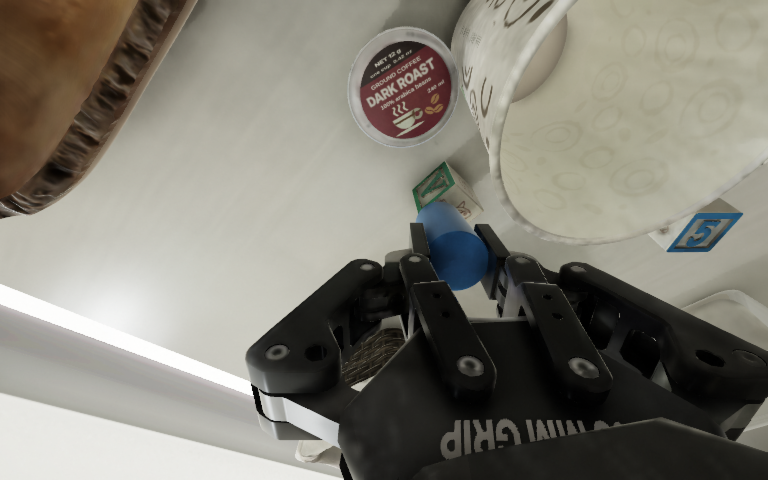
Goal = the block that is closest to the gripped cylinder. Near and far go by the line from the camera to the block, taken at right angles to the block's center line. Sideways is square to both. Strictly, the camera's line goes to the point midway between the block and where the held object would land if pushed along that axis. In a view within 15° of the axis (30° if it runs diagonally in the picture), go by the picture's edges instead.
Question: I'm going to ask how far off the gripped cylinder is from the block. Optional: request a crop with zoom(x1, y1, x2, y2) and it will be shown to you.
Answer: zoom(320, 170, 550, 400)
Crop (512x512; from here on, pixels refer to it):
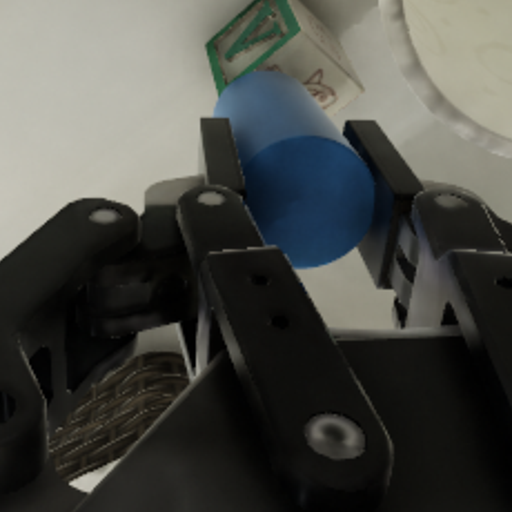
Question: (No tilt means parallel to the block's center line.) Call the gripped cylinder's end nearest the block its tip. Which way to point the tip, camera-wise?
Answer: Toward the camera.
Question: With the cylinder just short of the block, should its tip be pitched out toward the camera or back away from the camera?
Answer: Out toward the camera
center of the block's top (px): (292,95)
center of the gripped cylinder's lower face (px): (264,121)
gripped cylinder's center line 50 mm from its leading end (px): (296,186)
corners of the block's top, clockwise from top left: (218,99), (301,29), (366,91), (285,152)
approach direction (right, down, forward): [-0.07, -0.64, 0.76]
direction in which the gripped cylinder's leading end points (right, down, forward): [0.02, -0.32, 0.95]
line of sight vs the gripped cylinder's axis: 18 degrees
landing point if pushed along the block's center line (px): (259,105)
